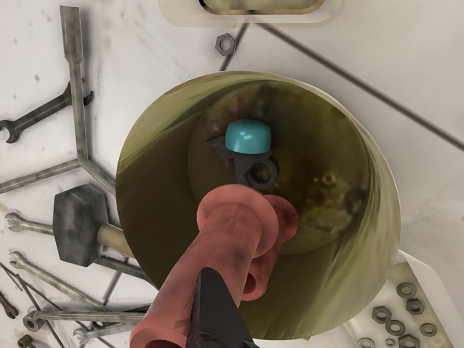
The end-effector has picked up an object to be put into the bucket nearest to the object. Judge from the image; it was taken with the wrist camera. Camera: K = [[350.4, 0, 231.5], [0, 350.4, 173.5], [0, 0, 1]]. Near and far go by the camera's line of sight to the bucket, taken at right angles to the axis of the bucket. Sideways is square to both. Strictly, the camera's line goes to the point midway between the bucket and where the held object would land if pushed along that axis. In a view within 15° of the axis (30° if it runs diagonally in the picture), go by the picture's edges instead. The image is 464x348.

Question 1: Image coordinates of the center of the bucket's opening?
(241, 221)
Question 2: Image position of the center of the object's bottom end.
(237, 220)
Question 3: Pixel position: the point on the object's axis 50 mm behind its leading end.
(207, 283)
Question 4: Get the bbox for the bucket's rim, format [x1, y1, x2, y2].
[117, 74, 398, 337]
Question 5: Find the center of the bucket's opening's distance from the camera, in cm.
19.9 cm
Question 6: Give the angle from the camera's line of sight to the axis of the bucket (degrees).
31.8°
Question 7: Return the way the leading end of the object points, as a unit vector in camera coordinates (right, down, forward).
[0.26, -0.37, 0.89]
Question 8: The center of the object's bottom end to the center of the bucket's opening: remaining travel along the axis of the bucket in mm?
13.7 mm
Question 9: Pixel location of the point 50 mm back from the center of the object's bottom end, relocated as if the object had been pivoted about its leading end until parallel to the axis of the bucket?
(200, 277)
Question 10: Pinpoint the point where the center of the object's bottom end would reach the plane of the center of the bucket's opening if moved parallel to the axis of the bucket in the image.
(245, 209)
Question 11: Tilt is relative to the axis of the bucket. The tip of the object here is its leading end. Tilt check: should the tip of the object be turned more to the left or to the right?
right
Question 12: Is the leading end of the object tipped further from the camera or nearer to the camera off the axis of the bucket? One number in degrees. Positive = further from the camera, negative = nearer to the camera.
-0.6
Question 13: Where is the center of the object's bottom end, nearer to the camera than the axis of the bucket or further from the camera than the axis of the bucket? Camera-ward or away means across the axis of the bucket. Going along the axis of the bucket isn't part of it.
nearer
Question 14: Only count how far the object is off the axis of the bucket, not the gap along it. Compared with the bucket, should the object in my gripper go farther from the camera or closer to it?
It should go farther from the camera.
